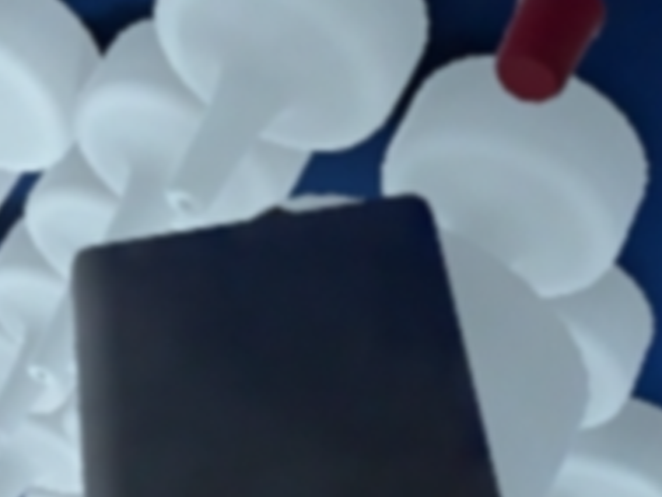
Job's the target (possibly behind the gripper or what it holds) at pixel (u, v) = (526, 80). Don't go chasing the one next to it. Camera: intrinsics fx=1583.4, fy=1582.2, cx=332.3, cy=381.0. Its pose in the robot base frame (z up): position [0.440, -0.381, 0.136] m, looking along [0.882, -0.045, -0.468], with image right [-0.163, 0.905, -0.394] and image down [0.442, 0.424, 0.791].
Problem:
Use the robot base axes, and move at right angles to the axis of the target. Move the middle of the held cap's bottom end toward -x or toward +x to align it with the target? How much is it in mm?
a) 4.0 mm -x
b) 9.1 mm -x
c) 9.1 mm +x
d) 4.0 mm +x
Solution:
a
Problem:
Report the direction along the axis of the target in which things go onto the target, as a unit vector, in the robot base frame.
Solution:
[0.00, 0.00, -1.00]
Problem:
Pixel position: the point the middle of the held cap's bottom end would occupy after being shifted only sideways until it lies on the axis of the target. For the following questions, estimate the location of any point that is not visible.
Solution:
(418, 306)
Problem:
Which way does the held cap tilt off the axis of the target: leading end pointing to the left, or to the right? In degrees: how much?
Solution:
right, 3°
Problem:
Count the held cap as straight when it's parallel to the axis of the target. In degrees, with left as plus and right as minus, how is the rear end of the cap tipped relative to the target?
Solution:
+3°
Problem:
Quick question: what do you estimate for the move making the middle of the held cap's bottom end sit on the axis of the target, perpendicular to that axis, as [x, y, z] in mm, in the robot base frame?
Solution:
[-4.0, 0.0, 0.0]
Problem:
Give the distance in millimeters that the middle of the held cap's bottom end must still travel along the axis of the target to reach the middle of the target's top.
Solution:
26.7 mm
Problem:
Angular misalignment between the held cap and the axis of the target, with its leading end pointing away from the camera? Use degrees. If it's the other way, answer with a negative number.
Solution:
-1
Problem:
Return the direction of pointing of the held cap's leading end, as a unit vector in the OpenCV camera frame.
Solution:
[0.44, -0.78, 0.45]
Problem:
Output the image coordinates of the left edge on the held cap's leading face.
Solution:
(237, 238)
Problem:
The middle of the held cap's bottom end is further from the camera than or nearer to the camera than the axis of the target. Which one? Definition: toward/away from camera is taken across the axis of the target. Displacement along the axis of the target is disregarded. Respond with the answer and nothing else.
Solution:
further
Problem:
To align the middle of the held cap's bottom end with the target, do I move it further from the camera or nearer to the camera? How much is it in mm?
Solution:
nearer, 4.0 mm
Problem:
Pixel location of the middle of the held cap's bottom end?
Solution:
(408, 328)
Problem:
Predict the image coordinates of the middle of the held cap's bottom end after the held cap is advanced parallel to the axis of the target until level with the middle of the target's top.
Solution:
(515, 106)
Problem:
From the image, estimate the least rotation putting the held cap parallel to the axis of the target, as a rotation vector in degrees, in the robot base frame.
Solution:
[-3, -1, 0]
